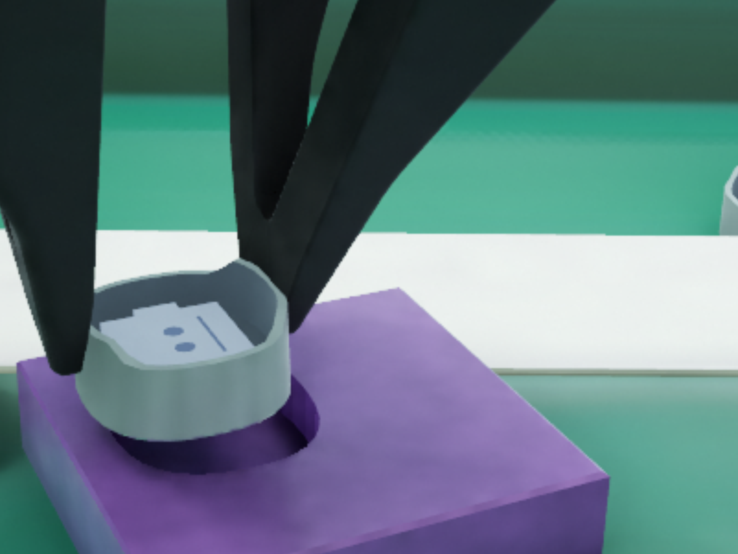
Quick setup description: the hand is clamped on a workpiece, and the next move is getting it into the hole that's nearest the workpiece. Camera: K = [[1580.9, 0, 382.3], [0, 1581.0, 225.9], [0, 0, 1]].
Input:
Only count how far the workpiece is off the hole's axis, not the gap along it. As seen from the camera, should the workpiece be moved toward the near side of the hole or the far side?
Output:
far
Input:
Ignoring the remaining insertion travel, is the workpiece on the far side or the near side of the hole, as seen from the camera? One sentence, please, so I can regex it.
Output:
It is on the near side.
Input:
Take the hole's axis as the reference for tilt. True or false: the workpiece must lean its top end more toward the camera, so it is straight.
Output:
True
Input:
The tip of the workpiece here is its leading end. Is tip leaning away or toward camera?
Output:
toward
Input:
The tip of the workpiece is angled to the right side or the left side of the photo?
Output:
It is angled to the right side.
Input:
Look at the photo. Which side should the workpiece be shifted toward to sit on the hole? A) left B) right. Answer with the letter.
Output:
B
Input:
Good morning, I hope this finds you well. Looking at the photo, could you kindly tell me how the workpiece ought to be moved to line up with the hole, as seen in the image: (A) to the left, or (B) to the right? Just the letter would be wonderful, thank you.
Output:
B
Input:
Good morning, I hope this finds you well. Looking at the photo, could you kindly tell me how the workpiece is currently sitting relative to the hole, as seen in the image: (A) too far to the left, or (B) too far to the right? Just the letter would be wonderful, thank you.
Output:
A
